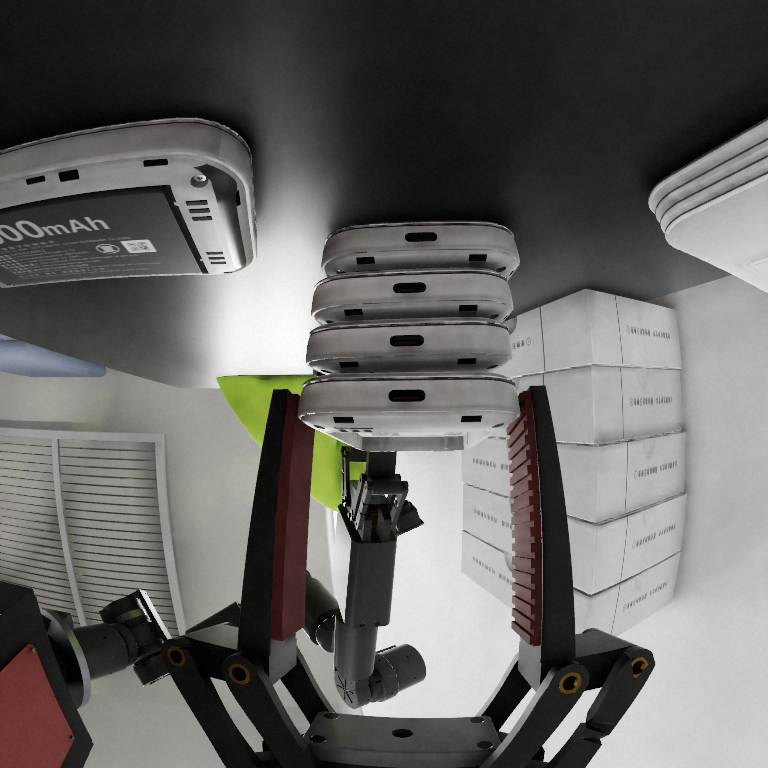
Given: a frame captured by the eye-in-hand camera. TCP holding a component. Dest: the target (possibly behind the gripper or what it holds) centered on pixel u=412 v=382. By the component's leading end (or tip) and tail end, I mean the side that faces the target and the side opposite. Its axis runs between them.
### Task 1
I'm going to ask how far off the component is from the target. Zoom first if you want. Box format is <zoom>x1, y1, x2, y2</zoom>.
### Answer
<zoom>200, 160, 650, 610</zoom>
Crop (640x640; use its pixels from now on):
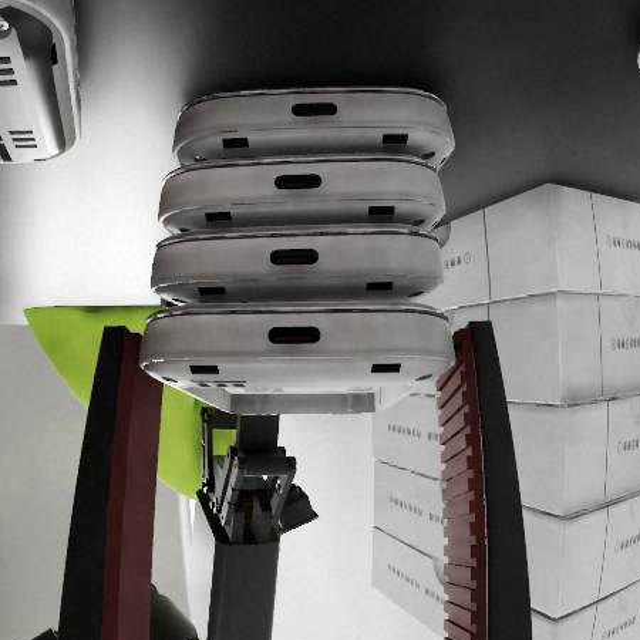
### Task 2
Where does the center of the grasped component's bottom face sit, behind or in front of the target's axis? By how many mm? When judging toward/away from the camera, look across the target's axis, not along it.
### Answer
Unclear from this view: probably between 25.0 mm in front and 3.0 mm in front. I'd look again from closer, or from another side.
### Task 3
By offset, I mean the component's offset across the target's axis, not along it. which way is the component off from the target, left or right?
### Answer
left
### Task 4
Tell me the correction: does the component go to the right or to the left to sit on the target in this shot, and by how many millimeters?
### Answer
To the right, 0.8 millimeters
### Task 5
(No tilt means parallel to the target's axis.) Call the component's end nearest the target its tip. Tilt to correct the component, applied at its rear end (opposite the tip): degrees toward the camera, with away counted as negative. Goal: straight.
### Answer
-10°
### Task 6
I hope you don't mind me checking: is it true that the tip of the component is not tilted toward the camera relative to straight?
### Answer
Yes
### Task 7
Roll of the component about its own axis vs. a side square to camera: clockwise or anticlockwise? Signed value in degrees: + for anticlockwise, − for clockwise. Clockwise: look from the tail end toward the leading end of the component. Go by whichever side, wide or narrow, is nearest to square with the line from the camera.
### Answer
1
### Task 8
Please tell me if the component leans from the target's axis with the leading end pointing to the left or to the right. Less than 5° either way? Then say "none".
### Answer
none
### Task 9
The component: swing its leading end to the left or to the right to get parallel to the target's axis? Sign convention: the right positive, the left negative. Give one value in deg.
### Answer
-1
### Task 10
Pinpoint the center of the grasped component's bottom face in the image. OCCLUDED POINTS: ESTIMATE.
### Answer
x=300, y=349
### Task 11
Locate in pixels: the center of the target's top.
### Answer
x=302, y=316
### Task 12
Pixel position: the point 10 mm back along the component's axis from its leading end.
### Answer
x=300, y=386
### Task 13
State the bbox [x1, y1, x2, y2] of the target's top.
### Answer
[152, 291, 443, 328]
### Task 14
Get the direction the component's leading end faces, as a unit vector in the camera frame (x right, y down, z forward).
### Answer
[0.01, -0.97, 0.24]
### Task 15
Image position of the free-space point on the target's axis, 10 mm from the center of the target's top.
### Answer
x=303, y=351
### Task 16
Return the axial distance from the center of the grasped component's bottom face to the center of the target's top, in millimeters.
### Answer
9.7 mm
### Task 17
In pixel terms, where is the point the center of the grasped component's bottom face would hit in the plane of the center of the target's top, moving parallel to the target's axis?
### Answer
x=299, y=314
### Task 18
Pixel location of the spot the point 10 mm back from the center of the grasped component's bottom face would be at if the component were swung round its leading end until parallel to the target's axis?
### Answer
x=300, y=386
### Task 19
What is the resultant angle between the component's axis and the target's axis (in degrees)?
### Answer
10°
